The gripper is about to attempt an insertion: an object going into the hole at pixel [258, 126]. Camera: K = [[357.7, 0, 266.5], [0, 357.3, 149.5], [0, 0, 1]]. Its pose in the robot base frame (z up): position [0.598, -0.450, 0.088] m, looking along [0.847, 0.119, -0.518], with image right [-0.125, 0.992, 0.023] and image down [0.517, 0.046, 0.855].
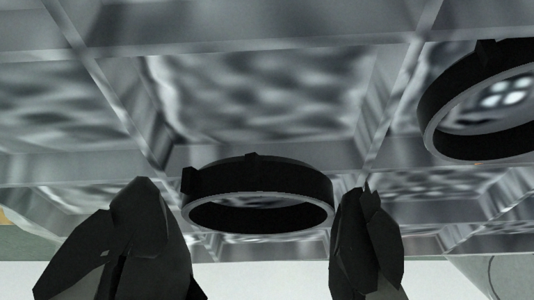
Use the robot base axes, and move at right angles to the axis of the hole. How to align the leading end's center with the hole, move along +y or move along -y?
-y
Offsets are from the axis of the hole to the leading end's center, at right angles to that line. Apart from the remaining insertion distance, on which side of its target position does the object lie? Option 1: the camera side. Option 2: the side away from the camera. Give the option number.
2
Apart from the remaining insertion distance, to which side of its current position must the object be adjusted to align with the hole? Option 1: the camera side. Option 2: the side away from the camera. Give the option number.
1
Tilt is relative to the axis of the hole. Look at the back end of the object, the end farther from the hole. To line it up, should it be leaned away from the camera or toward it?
Toward it
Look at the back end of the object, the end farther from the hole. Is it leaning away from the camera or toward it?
Away
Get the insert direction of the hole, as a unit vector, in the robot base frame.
[0.00, 0.00, -1.00]
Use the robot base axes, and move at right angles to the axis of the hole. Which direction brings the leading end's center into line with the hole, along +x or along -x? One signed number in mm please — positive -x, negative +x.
24
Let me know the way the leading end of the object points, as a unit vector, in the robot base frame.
[-0.09, 0.01, -1.00]
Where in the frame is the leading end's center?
(258, 182)
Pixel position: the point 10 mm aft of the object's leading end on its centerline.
(258, 212)
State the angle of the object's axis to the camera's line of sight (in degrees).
69
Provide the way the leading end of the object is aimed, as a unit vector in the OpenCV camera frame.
[0.00, -0.90, 0.44]
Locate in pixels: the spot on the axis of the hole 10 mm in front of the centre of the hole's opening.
(259, 157)
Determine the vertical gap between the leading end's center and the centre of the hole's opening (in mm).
5
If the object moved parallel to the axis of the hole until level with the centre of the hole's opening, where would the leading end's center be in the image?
(258, 168)
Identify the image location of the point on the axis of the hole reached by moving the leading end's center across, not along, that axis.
(259, 142)
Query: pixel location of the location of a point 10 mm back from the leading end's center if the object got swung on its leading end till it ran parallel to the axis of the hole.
(258, 211)
